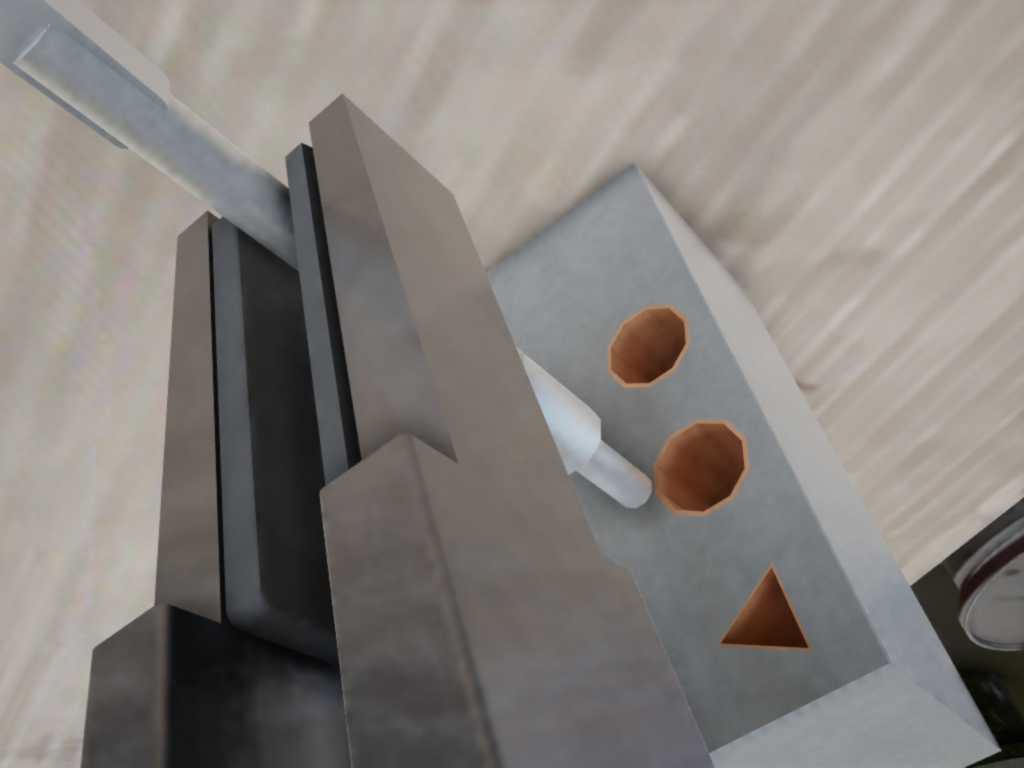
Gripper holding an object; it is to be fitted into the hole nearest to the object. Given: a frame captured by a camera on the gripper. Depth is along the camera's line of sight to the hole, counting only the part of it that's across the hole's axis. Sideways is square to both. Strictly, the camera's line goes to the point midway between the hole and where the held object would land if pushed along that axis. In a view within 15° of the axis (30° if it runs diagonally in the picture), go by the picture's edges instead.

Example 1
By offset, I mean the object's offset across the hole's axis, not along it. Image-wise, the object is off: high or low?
Low
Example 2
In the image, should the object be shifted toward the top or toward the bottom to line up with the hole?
Toward the top
